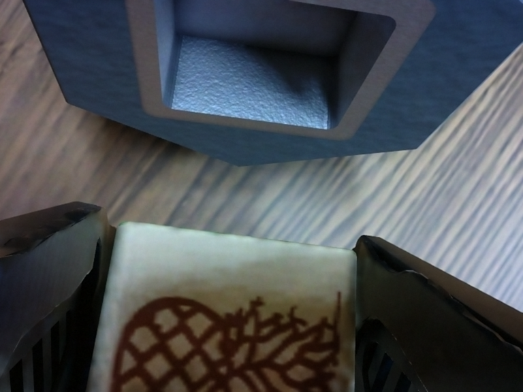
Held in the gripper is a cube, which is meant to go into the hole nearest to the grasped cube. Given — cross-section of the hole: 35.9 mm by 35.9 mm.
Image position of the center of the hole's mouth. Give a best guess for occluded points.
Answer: (262, 70)

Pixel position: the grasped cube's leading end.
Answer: (229, 261)

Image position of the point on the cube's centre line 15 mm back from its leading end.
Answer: (217, 367)

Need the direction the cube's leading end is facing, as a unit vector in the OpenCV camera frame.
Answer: [0.08, -0.93, 0.35]

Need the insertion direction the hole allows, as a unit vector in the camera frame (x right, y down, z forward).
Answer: [0.07, -0.93, 0.35]

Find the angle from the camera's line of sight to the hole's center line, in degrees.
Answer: 56°

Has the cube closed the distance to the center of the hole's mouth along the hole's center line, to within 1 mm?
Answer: No

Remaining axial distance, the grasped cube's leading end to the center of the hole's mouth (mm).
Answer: 35 mm

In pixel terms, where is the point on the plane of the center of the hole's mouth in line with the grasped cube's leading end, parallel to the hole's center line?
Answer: (248, 62)

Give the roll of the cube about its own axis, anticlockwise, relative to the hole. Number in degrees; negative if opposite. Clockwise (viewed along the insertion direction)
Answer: -2

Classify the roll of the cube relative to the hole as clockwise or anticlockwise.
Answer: Clockwise

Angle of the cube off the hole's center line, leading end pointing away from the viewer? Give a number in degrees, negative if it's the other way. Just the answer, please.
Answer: 0

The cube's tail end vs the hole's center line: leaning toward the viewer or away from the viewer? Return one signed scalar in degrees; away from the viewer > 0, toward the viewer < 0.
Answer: 0

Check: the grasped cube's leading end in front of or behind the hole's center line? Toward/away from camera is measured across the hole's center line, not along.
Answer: In front

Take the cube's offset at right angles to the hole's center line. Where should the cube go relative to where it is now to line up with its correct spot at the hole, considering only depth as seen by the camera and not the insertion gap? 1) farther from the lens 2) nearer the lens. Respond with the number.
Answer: 1

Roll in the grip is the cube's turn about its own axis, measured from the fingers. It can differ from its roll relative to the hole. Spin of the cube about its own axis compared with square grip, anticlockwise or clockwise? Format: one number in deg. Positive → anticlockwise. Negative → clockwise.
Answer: -1

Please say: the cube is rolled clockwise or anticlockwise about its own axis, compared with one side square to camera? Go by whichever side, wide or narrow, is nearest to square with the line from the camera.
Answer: Clockwise

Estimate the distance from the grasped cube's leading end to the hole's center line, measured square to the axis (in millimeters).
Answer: 3 mm
